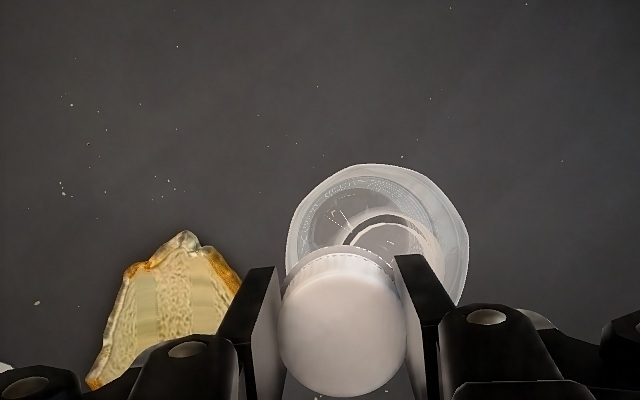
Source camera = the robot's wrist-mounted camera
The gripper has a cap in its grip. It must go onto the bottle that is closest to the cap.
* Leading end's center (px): [341, 306]
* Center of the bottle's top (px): [390, 267]
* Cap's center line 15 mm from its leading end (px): [342, 333]
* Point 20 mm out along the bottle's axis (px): [400, 276]
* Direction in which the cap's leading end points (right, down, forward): [0.03, -0.16, 0.99]
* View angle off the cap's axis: 20°

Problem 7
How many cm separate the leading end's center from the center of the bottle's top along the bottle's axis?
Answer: Unclear when looking along the axis: about 1 to 2.5 cm. A look from the side would settle it.
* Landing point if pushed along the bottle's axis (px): [340, 293]

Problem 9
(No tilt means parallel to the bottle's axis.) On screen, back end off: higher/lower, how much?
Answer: Lower, 11°

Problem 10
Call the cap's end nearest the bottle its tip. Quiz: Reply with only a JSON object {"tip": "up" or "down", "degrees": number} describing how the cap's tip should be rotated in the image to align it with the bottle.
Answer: {"tip": "down", "degrees": 11}

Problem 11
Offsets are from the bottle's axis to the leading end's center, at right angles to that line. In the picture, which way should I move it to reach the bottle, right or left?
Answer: right

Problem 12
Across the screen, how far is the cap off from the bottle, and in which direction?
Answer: 13 mm to the left

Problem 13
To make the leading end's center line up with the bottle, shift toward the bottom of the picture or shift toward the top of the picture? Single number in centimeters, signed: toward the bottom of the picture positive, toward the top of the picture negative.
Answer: -0.6

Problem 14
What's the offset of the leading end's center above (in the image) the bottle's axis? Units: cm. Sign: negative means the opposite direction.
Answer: -0.6
